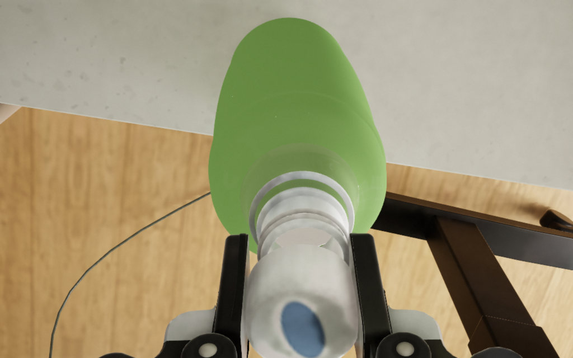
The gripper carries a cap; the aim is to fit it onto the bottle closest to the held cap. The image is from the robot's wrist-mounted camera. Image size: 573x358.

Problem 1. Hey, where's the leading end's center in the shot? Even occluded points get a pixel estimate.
(300, 287)
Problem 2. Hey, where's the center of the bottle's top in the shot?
(305, 262)
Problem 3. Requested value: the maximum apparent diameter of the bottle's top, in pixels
91 px
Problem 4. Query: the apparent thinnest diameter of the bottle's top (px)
77 px
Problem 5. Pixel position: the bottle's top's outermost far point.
(307, 299)
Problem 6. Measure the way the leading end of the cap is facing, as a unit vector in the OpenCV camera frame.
[-0.01, -0.50, 0.87]
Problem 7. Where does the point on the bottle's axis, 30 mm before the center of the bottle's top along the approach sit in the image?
(310, 329)
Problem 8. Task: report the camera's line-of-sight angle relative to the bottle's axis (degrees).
32°
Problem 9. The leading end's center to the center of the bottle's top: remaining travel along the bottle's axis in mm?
6 mm
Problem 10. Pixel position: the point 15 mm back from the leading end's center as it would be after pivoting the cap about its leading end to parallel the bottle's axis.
(302, 321)
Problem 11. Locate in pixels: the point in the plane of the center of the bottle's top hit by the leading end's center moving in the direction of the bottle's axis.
(300, 275)
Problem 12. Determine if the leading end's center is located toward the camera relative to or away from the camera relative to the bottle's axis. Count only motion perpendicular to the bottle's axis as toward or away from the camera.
away
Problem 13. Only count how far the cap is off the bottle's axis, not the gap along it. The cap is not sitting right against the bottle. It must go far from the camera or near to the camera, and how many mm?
Near to the camera, by 4 mm.
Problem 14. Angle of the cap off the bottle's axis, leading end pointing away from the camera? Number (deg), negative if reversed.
-5
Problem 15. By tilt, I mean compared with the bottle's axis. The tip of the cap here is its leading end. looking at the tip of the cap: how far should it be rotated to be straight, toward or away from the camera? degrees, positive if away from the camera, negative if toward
+5°
